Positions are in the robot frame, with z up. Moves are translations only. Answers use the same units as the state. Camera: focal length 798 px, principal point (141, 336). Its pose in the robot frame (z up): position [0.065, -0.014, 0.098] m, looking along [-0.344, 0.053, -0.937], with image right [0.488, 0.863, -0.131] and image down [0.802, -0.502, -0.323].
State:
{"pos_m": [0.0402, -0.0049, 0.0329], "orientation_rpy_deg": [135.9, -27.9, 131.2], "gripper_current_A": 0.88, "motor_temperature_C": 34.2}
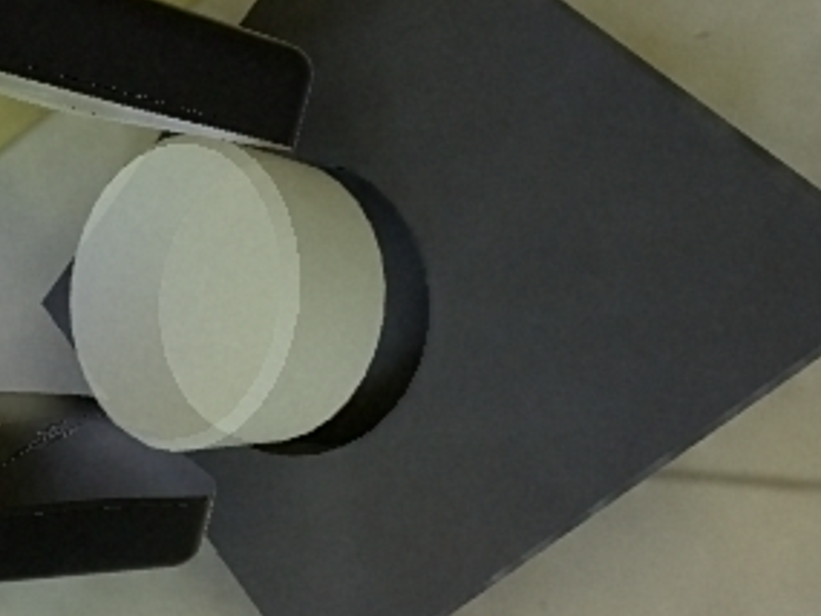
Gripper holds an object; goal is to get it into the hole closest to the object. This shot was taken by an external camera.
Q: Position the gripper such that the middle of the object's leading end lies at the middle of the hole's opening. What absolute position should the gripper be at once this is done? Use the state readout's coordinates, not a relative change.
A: [0.0406, -0.0025, 0.0285]
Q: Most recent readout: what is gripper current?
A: 0.88 A
